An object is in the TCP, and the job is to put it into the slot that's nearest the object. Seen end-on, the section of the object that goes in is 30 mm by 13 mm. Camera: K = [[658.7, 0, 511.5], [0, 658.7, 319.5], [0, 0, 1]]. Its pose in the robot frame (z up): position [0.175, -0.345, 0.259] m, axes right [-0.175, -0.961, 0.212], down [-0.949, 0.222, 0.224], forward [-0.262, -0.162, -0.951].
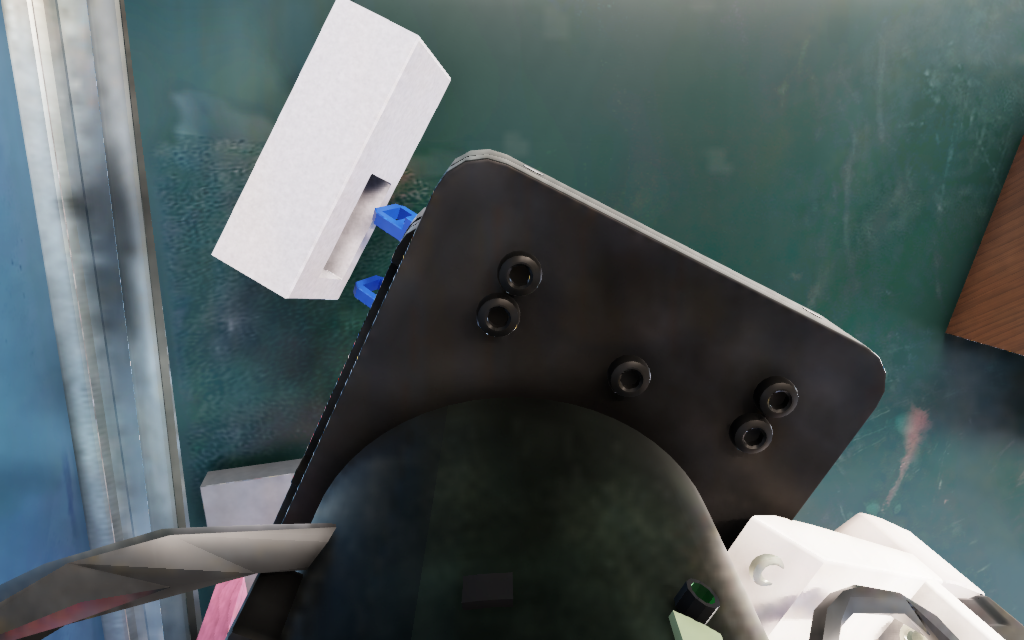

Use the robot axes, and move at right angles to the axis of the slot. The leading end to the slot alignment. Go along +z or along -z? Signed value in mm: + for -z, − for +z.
-13

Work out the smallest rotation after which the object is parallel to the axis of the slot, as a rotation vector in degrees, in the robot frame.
[9, -6, 2]

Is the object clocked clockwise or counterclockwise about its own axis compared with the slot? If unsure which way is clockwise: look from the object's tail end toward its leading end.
Counterclockwise

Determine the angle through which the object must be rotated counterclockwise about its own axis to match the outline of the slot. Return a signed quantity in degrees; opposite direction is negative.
-24

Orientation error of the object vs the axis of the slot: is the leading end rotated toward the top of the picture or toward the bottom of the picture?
Up

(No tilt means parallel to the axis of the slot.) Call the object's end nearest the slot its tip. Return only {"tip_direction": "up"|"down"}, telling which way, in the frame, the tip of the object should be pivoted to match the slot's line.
{"tip_direction": "down"}

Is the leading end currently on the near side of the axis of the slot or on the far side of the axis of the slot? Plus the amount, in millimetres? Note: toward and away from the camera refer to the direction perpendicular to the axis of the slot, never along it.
Far side, 14 mm

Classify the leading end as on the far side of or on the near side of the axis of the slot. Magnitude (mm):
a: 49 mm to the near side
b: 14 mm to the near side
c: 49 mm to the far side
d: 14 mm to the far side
d

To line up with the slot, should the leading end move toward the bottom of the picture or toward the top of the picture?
Up

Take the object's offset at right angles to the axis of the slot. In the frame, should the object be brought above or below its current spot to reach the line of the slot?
Above

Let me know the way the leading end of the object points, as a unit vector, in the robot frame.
[0.55, 0.59, -0.59]

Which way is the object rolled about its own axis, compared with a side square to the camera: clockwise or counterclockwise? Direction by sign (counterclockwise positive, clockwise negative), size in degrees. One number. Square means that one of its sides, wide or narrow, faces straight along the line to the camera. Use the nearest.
33

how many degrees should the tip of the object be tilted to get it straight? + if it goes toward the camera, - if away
+11°

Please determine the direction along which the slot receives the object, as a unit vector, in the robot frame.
[0.58, 0.70, -0.42]
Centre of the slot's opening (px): (356, 229)
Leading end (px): (373, 248)
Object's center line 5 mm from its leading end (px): (385, 256)
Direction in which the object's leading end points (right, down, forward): [-0.79, -0.52, 0.32]
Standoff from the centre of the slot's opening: 2 mm
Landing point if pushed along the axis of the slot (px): (368, 245)
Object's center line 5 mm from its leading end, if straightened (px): (387, 256)
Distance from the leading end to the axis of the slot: 14 mm
